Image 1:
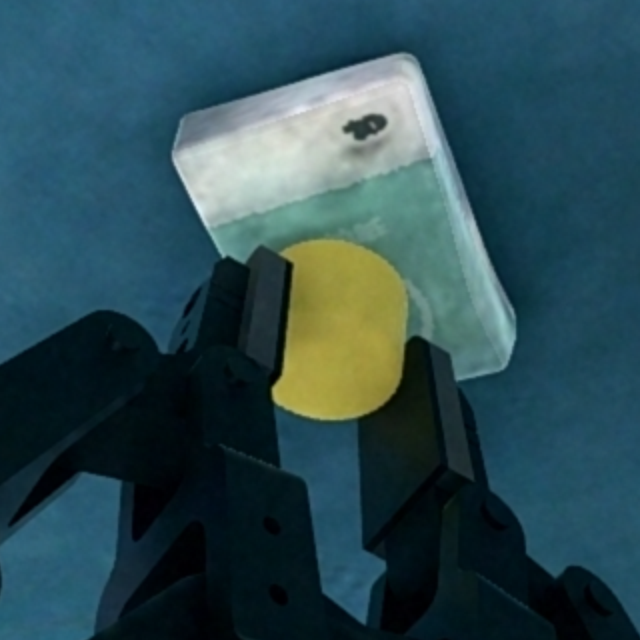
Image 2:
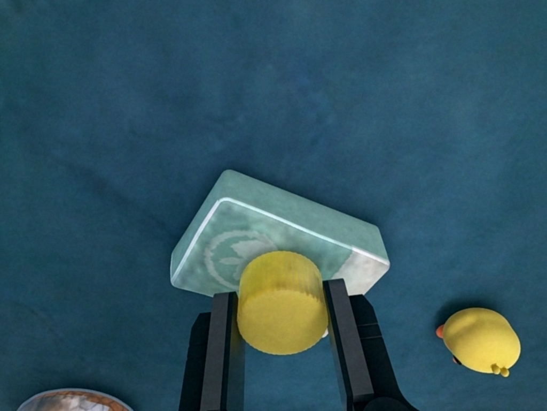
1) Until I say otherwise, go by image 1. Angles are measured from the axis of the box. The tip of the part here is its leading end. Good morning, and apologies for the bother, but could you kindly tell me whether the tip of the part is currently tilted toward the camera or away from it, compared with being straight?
Toward

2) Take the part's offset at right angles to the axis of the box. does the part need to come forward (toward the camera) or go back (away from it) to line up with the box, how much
forward, 3.4 mm

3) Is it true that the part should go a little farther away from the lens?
No

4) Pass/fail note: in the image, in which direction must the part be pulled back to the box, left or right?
Right

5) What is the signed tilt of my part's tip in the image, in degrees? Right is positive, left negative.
2°

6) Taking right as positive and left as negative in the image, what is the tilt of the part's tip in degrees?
2°
